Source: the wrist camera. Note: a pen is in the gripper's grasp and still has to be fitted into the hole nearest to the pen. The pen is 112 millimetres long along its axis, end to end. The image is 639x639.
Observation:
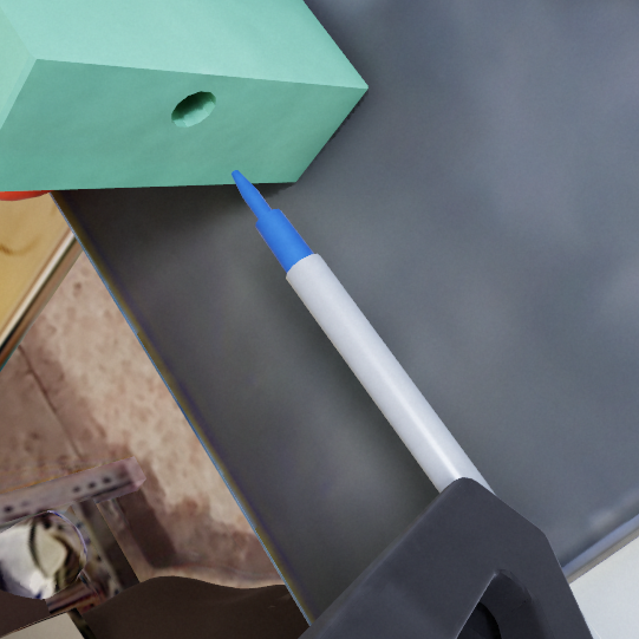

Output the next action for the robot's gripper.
Shift the pen 2 mm closer to the camera. Then guide it straight in.

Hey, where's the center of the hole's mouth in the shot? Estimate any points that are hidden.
(193, 109)

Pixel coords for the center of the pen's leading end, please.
(234, 172)

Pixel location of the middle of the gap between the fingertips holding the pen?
(489, 530)

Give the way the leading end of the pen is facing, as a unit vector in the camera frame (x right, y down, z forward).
[-0.58, -0.77, 0.25]

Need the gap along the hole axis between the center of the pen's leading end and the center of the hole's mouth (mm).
11 mm

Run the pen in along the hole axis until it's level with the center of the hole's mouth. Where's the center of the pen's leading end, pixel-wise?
(197, 118)

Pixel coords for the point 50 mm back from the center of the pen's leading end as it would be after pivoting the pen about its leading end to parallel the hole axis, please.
(429, 456)

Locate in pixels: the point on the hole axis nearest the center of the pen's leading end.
(231, 164)
